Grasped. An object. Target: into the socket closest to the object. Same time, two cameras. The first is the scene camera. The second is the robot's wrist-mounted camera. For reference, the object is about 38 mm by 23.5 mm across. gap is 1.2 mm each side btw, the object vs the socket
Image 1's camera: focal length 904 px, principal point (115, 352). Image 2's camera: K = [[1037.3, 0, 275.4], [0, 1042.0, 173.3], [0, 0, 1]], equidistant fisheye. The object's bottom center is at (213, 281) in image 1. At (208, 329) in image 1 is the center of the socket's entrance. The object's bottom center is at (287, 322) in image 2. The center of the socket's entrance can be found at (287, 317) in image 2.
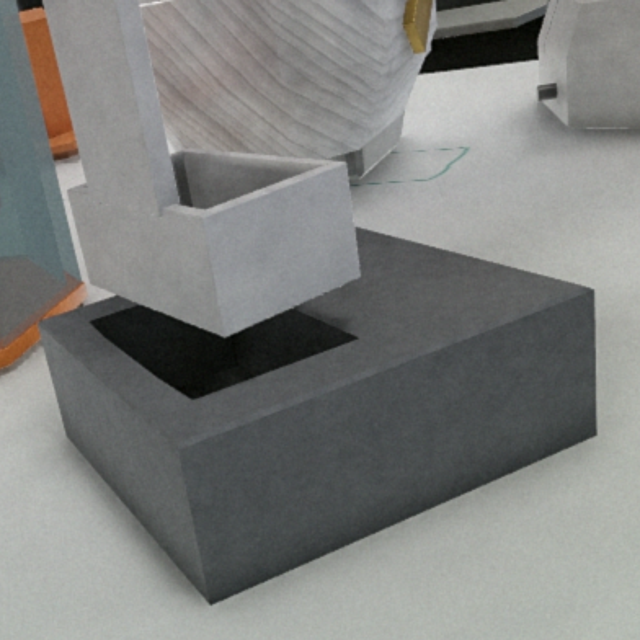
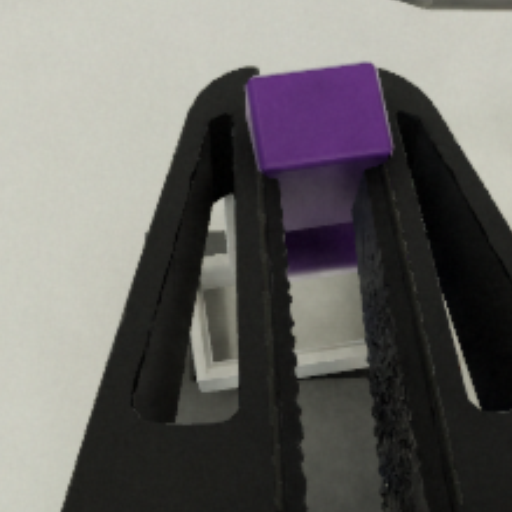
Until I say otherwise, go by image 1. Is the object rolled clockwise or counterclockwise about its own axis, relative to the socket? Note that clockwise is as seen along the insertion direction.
counterclockwise
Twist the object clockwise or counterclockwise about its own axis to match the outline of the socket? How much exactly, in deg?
clockwise, 7°
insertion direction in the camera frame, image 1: [0.21, 0.91, 0.37]
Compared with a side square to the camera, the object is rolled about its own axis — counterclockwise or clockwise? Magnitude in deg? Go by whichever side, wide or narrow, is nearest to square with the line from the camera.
counterclockwise, 31°
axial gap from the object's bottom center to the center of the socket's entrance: 7.0 mm
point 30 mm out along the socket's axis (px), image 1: (171, 130)
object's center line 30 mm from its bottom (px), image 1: (173, 76)
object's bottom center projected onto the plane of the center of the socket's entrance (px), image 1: (221, 325)
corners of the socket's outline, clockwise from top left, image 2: (188, 258), (381, 254), (387, 376), (189, 381)
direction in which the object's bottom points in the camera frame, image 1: [0.22, 0.90, 0.38]
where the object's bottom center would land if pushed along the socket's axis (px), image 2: (286, 328)
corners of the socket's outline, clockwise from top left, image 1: (85, 322), (222, 277), (360, 338), (188, 401)
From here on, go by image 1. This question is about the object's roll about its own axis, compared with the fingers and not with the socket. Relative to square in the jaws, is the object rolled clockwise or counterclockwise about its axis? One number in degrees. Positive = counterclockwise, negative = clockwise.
+7
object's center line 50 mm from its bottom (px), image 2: (297, 256)
